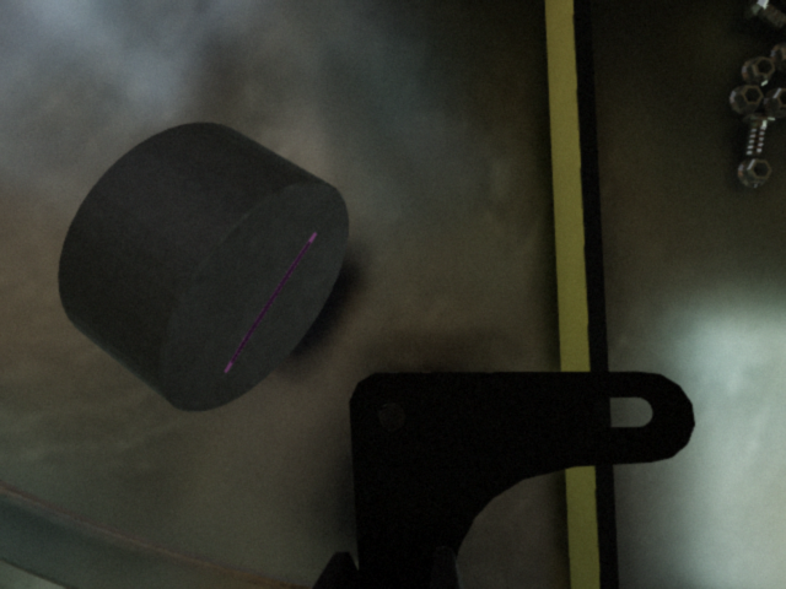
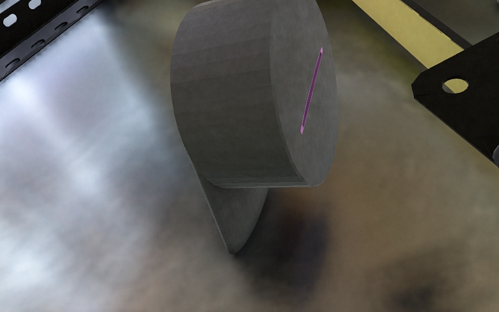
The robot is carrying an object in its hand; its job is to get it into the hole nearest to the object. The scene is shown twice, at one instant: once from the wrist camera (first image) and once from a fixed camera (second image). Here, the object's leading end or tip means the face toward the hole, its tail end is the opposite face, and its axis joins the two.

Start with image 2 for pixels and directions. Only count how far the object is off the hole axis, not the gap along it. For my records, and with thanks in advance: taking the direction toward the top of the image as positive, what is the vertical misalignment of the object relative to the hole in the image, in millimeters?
-3.5 mm
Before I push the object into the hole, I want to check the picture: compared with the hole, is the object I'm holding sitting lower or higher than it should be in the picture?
lower
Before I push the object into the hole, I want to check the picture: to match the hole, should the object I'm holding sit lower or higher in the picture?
higher
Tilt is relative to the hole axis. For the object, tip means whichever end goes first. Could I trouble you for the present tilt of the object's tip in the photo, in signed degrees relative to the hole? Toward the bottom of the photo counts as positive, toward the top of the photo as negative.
-8°
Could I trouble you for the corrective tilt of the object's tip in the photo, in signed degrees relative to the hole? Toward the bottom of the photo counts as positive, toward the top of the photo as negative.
+8°
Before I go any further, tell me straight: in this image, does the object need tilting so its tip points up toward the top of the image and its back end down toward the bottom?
No
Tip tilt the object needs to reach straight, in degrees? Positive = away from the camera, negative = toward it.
-7°
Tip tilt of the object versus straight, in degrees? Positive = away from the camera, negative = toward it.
+7°
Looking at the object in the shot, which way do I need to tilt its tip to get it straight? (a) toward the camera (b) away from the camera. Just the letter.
a
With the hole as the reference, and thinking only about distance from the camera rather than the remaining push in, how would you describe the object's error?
Closer to the camera than the target
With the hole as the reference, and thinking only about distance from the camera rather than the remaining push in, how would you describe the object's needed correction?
Further from the camera
